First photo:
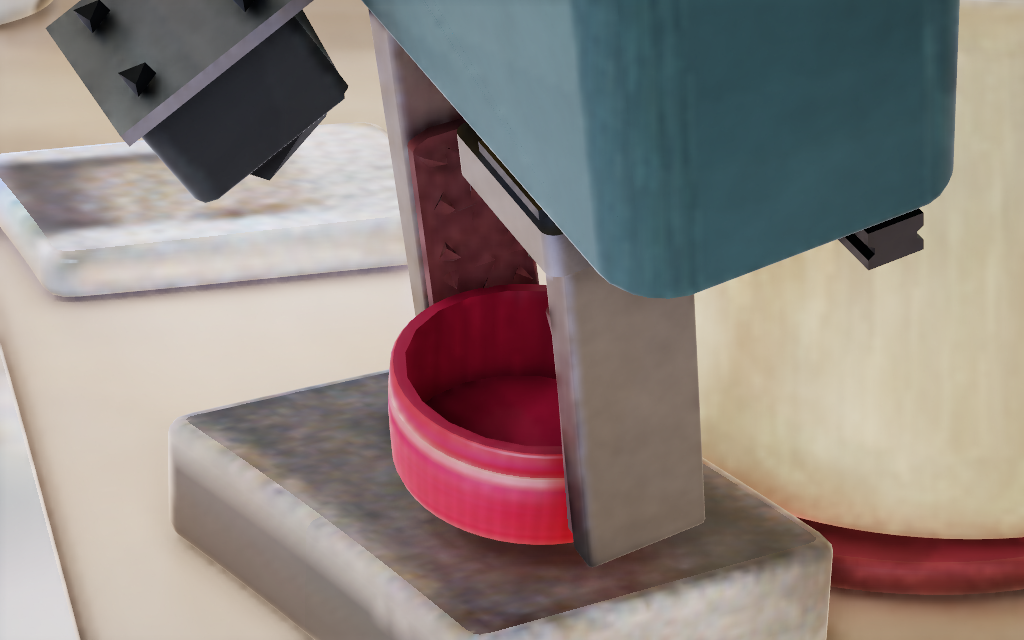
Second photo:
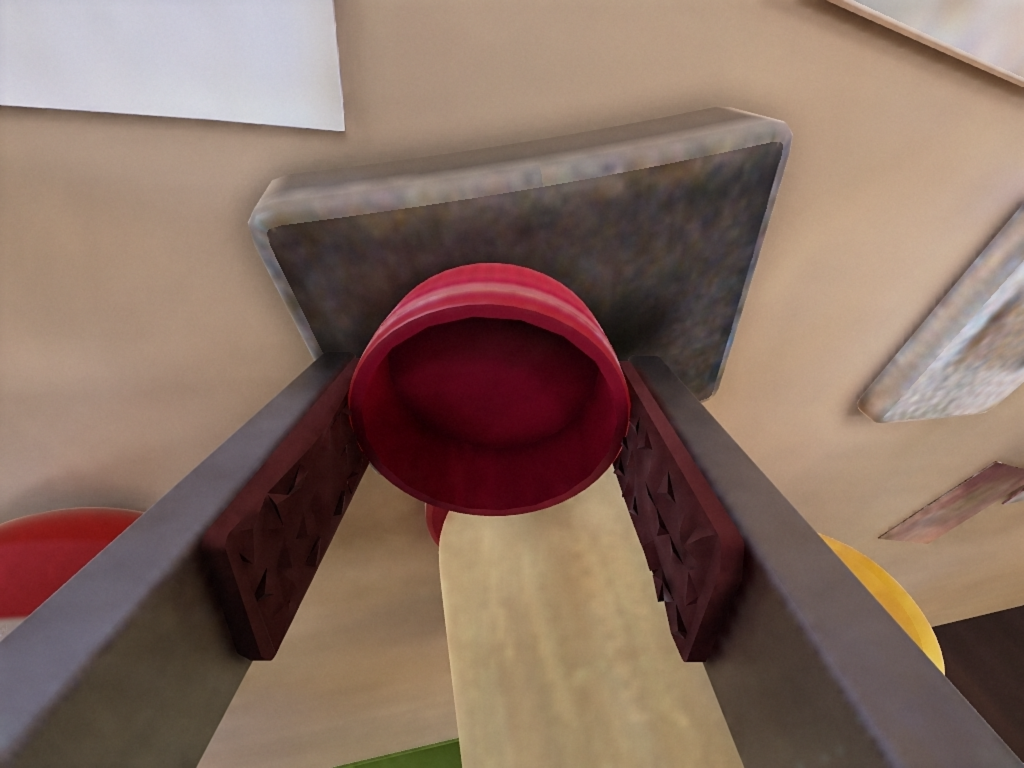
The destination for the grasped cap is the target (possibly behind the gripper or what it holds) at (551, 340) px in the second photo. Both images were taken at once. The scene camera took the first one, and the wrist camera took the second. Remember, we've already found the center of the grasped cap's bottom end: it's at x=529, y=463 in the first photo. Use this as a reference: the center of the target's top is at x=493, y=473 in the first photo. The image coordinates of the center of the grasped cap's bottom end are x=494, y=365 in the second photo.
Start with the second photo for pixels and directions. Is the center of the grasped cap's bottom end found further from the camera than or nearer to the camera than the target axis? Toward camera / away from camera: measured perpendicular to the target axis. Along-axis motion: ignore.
nearer
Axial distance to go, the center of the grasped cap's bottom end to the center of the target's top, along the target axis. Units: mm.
7.0 mm
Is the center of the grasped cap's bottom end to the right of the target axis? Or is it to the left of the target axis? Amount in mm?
11.7 mm left
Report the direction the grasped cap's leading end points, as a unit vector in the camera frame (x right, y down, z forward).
[0.00, -0.59, 0.81]
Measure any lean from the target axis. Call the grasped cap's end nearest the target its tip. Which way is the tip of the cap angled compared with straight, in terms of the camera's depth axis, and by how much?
Away from the camera, 9°
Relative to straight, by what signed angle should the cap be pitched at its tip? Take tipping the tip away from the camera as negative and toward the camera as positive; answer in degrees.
+9°
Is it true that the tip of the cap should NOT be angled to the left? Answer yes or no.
no
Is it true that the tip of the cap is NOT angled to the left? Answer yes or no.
yes
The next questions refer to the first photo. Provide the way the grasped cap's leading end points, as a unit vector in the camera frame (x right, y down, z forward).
[-0.07, 0.82, 0.57]
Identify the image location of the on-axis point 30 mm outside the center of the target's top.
x=499, y=282
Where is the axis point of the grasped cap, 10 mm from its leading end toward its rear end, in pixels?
x=534, y=407
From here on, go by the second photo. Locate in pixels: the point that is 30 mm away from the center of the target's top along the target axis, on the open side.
x=610, y=453
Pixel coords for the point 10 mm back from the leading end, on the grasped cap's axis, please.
x=491, y=399
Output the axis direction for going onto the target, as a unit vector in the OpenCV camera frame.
[-0.23, -0.63, 0.74]
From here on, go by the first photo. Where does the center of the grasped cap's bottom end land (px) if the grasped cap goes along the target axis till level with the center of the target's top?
x=527, y=508
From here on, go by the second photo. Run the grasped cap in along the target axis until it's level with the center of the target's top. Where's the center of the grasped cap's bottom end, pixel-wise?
x=487, y=343
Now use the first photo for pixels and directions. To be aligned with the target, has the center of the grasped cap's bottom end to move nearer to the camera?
no
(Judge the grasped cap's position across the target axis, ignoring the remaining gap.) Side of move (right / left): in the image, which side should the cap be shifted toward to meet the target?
Left
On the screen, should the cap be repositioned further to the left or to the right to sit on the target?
It should be repositioned further to the left.
